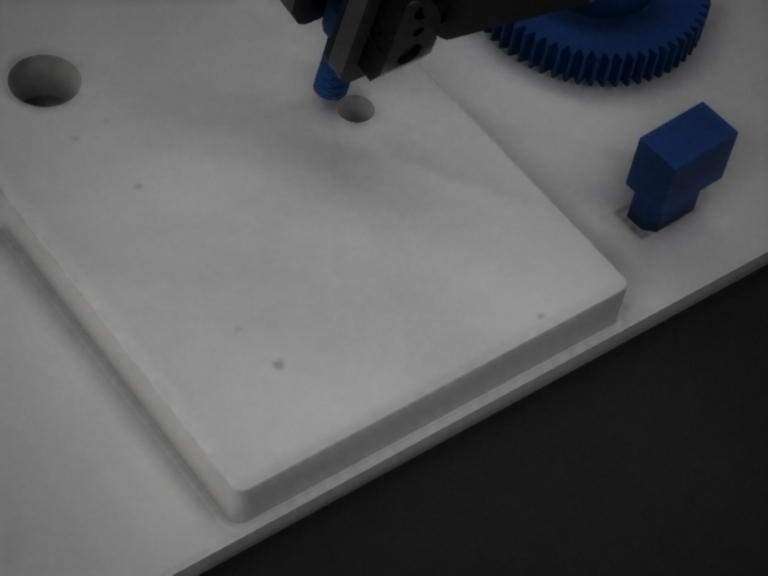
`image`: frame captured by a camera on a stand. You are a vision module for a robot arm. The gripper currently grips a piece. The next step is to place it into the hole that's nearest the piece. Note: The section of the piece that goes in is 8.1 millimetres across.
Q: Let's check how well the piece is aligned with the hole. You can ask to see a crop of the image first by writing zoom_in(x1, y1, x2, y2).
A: zoom_in(250, 50, 390, 190)
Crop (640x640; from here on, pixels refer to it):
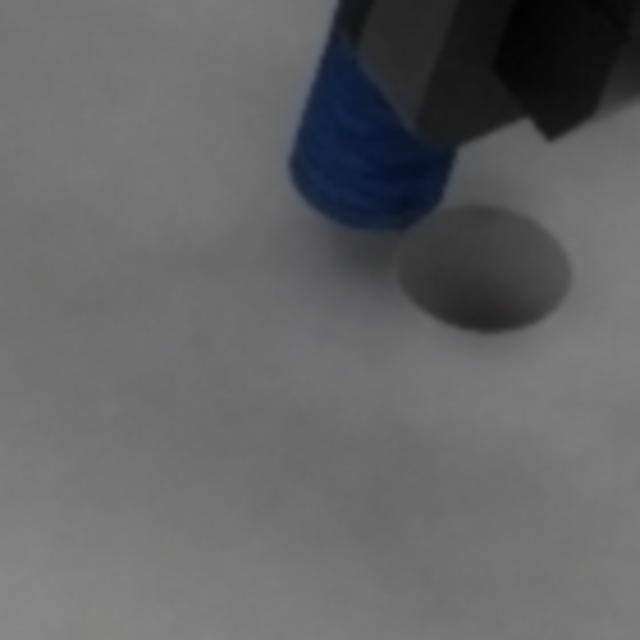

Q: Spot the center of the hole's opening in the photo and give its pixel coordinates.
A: (483, 266)

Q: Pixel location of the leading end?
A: (366, 174)

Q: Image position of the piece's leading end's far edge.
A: (375, 116)

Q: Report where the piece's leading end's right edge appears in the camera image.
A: (444, 192)

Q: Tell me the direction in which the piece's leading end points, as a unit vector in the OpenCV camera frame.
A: [-0.23, 0.58, 0.78]

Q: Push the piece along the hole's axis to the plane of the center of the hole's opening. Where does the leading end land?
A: (359, 225)

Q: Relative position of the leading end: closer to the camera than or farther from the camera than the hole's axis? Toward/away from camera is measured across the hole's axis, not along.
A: Farther

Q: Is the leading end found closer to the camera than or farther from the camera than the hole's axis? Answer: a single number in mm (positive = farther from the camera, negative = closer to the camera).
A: 1.6

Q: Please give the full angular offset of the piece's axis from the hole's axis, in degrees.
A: 7
